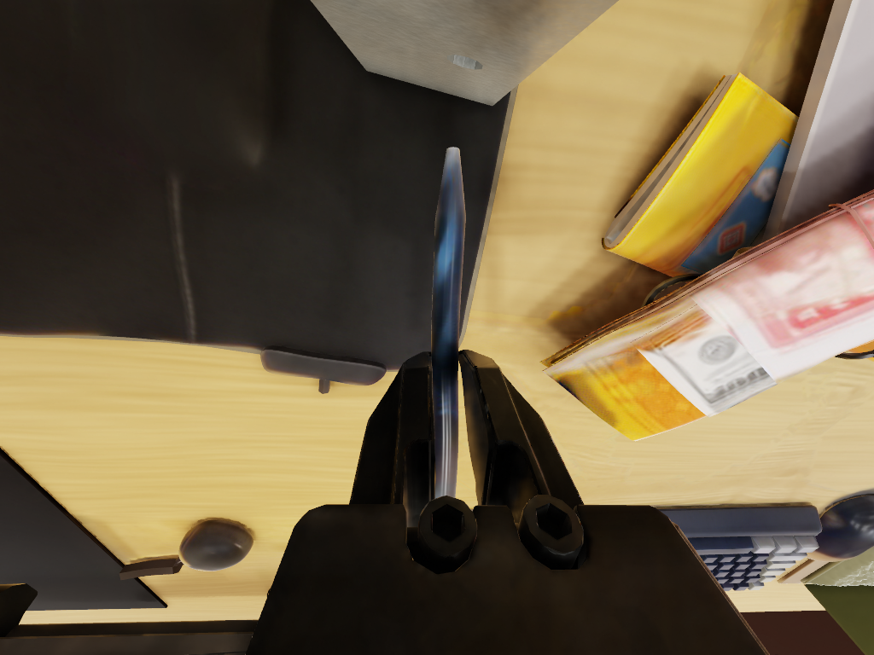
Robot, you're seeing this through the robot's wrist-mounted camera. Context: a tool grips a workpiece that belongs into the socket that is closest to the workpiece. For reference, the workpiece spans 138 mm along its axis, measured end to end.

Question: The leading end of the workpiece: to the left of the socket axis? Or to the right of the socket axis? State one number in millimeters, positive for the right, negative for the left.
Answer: +1.7
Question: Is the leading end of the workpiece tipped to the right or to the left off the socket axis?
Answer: Left
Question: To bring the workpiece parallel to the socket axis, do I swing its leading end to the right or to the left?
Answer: Right
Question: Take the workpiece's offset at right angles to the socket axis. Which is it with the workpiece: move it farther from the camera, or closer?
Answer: Move it farther from the camera, 5.9 mm.
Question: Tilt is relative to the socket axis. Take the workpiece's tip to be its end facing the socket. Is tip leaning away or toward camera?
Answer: away
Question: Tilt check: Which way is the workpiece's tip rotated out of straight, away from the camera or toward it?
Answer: The tip is rotated 17° away from the camera.
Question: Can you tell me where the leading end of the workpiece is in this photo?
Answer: [452, 149]
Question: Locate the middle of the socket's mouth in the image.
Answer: [465, 62]
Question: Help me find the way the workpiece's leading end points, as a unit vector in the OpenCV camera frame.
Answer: [0.01, -0.97, -0.23]
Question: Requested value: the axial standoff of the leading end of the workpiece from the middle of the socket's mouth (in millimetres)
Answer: 21.5 mm
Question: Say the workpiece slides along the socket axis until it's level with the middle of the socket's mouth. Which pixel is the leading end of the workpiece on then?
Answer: [472, 58]
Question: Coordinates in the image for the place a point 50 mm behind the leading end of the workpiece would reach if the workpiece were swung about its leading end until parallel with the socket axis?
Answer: [421, 296]
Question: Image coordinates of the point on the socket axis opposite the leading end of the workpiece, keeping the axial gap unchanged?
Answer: [447, 148]
